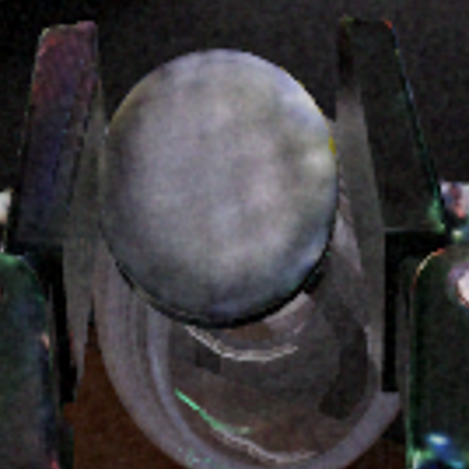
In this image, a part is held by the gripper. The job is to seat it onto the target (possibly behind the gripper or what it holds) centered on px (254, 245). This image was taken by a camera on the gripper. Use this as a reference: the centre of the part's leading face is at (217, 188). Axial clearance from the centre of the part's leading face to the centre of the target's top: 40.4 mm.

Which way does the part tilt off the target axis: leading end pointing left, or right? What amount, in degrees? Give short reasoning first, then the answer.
Leading end at (217, 188)
10 mm back along its center line: (217, 182)
If it were straight, that would be at (212, 170)
The difference has a component of 4.5 px right
At about 7.86 px/mm, that's 4.5 / 7.86 = 0.6 mm
Its back end leans asin(0.6 / 10) = 3° that way, so its leading end points left
Answer: Left, 3°

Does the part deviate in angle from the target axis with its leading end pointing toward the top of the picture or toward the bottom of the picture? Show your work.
Leading end at (217, 188)
10 mm back along its center line: (217, 182)
If it were straight, that would be at (212, 170)
The difference has a component of 12.0 px toward the bottom of the picture
At about 8.5 px/mm, that's 12.0 / 8.5 = 1.4 mm
Its back end leans asin(1.4 / 10) = 8° that way, so its leading end points toward the top of the picture
Answer: Up

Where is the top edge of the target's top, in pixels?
(252, 124)

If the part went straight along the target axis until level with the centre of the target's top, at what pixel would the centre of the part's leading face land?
(235, 246)

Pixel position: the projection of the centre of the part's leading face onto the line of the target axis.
(241, 188)
